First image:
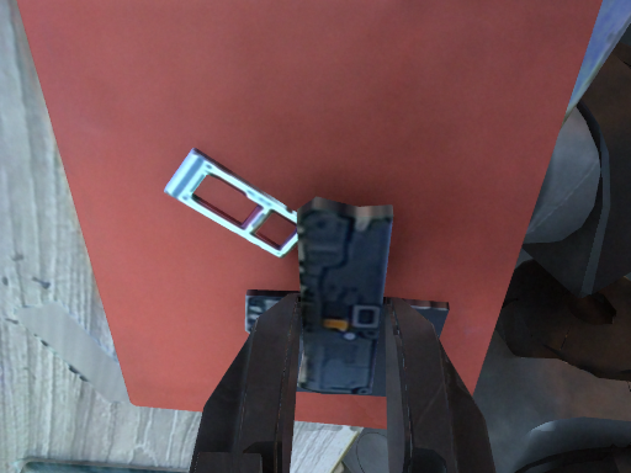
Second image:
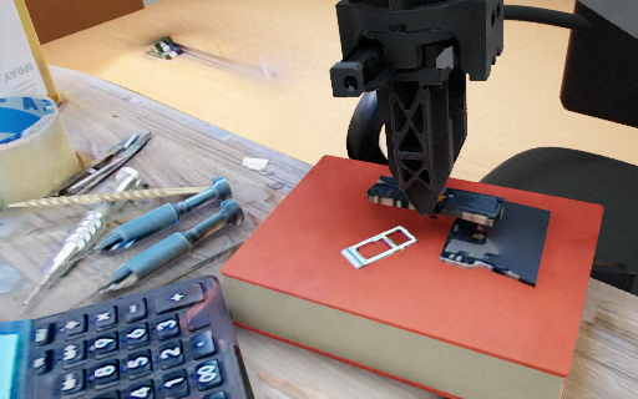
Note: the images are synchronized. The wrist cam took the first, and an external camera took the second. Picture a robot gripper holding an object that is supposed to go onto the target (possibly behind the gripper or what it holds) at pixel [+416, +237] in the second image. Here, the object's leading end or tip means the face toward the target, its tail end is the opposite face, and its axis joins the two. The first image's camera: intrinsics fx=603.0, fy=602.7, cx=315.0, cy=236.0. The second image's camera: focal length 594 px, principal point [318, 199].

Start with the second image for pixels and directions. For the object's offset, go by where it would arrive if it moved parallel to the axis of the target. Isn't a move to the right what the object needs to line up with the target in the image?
No
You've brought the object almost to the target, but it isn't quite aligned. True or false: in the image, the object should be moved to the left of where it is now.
True
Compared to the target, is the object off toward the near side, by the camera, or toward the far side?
Toward the far side, 10.5 mm.
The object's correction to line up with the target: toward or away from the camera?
Toward
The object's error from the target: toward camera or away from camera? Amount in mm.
Away from camera, 10.5 mm.
